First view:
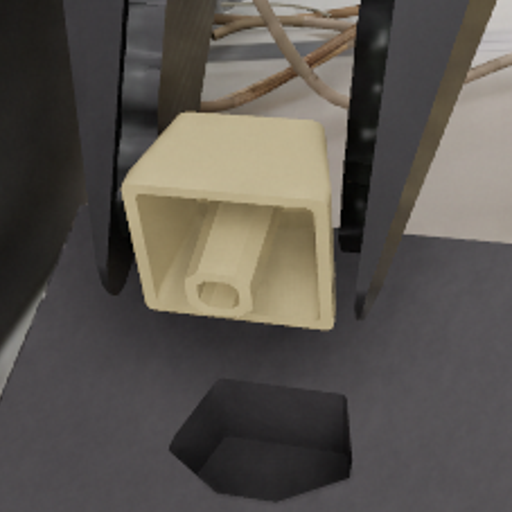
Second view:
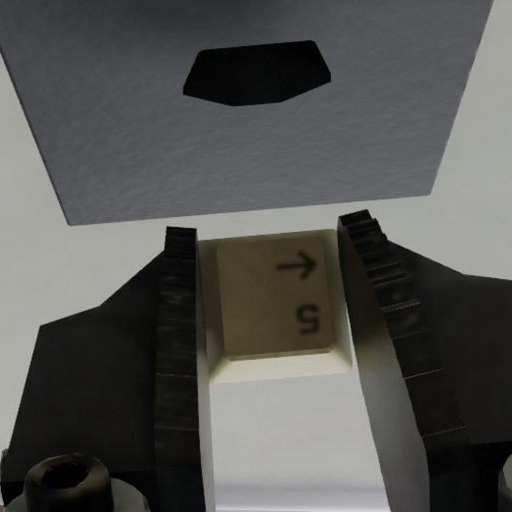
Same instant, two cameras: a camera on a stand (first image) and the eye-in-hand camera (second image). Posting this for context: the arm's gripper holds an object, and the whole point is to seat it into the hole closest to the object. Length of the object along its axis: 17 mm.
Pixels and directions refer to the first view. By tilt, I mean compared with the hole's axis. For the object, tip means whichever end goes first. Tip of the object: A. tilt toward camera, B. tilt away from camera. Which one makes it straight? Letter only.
A
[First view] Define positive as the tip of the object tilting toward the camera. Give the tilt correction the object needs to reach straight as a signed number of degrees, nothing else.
3
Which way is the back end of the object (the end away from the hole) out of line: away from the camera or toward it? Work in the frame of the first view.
Toward it
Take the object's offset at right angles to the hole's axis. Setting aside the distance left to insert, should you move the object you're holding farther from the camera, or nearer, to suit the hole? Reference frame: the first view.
Nearer
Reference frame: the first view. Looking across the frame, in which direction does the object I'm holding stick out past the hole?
To the left.
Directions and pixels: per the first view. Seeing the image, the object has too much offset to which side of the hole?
The left
